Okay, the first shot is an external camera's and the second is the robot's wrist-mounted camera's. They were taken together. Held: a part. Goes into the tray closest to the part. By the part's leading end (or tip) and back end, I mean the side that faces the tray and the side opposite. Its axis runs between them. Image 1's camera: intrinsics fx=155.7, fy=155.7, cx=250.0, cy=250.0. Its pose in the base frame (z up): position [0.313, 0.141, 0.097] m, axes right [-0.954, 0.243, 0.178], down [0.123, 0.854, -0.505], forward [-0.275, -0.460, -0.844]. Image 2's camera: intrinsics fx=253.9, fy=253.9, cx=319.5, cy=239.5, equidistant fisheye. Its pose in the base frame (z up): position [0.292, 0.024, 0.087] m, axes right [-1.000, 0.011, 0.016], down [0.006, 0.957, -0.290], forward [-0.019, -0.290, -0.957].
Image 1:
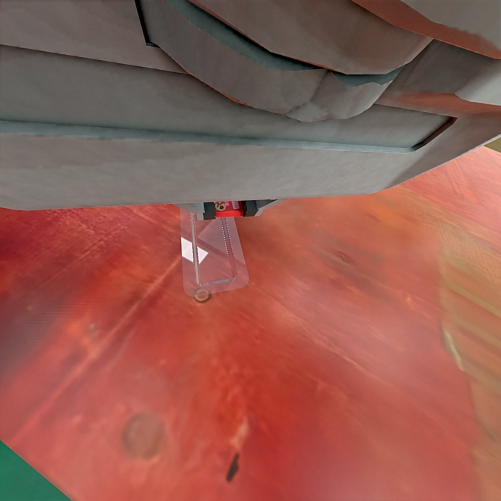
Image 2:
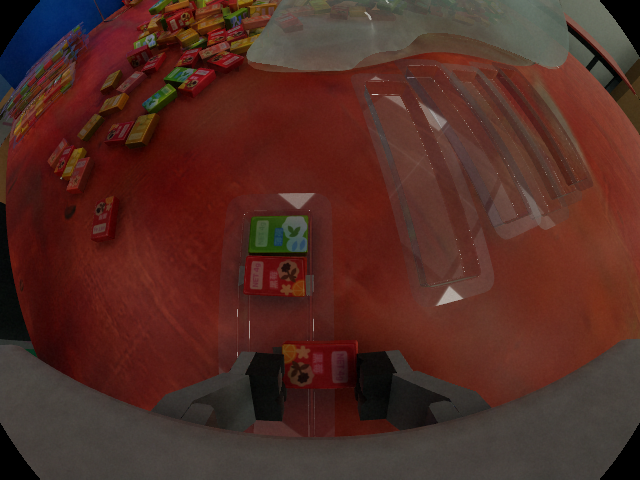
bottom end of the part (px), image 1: (227, 209)
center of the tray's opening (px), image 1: (207, 215)
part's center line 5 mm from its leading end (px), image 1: (228, 205)
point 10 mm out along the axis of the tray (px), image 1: (207, 207)
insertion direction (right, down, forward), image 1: [-0.18, 0.51, 0.84]
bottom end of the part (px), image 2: (321, 362)
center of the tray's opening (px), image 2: (274, 361)
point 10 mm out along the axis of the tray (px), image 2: (269, 367)
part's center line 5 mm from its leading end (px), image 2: (322, 366)
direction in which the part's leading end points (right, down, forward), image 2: [-0.01, 0.17, 0.99]
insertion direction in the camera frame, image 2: [-0.02, 0.29, 0.96]
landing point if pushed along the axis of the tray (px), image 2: (321, 359)
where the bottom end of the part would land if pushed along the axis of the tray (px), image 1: (227, 213)
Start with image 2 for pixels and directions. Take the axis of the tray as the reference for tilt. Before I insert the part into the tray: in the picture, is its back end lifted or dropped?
Dropped
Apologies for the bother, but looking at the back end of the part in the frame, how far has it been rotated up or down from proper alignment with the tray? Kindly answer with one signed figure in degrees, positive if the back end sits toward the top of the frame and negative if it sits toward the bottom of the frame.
-7°
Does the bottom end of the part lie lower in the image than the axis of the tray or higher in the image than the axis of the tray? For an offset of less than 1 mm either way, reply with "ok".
higher
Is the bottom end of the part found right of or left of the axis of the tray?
right
